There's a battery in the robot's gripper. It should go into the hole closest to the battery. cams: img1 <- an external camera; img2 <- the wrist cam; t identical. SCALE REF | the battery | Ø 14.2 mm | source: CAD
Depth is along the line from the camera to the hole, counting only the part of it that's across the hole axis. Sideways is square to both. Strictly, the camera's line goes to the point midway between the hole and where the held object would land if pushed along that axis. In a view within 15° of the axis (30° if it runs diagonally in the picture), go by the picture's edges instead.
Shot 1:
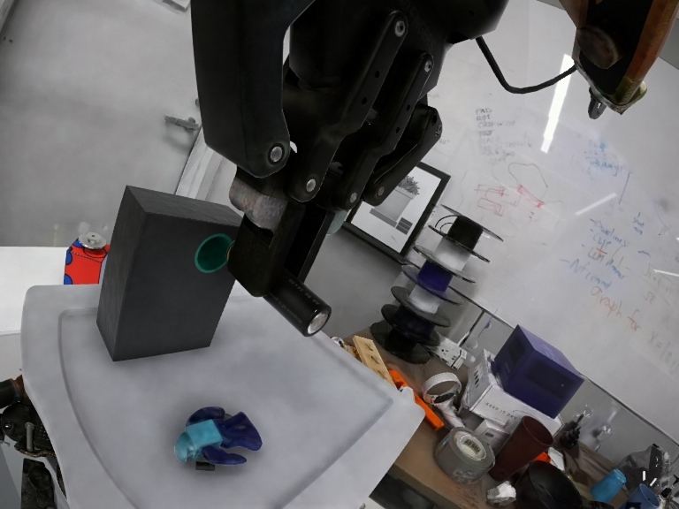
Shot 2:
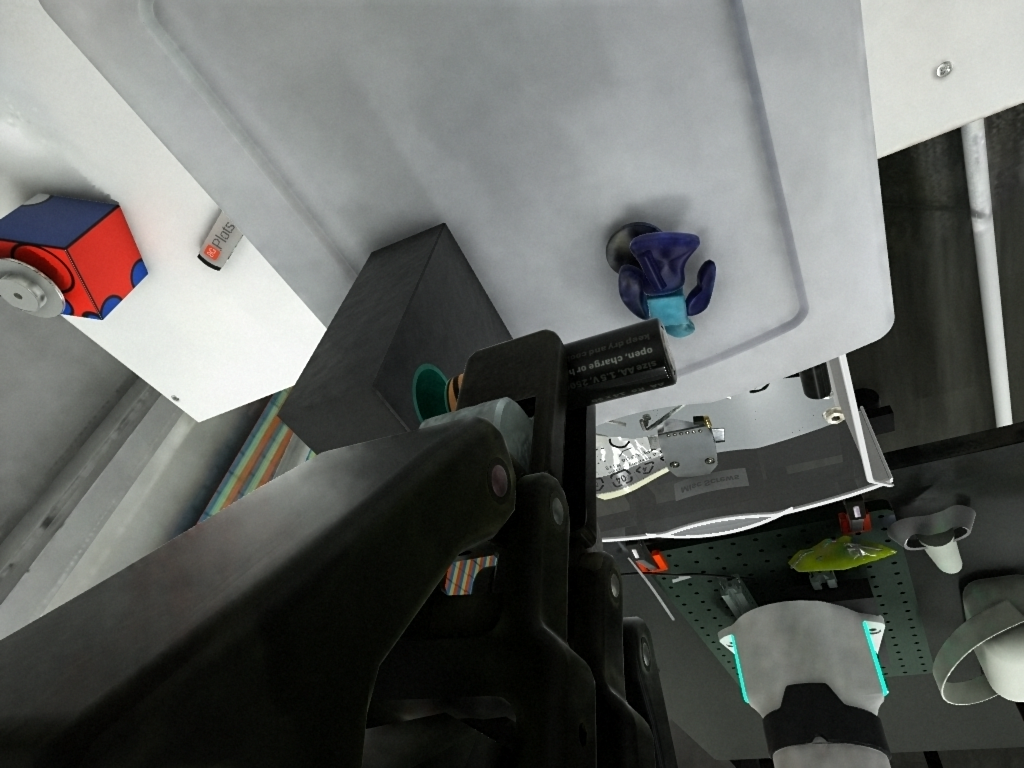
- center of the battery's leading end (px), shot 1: (237, 248)
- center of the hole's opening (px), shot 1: (214, 253)
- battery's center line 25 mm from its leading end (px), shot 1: (272, 281)
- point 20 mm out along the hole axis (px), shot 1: (238, 278)
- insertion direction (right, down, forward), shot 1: [-0.73, -0.50, 0.46]
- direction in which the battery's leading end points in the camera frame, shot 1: [-0.72, -0.52, 0.46]
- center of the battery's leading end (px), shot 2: (454, 407)
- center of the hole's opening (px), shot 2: (435, 402)
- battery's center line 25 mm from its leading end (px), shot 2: (552, 381)
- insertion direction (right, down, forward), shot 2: [-0.89, 0.24, 0.38]
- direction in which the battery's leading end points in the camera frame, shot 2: [-0.90, 0.25, 0.37]
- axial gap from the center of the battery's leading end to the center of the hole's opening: 9 mm
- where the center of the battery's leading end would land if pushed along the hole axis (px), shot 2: (421, 416)
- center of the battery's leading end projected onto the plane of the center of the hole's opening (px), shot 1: (226, 238)
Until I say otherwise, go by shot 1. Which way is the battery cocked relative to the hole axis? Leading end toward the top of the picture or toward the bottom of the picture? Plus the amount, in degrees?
up, 0.8°
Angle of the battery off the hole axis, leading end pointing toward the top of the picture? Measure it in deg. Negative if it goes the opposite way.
0.8
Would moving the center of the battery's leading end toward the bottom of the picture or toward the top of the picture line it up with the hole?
down
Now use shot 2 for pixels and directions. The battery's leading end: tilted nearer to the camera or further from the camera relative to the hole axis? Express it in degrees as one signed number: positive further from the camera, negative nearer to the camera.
-0.8
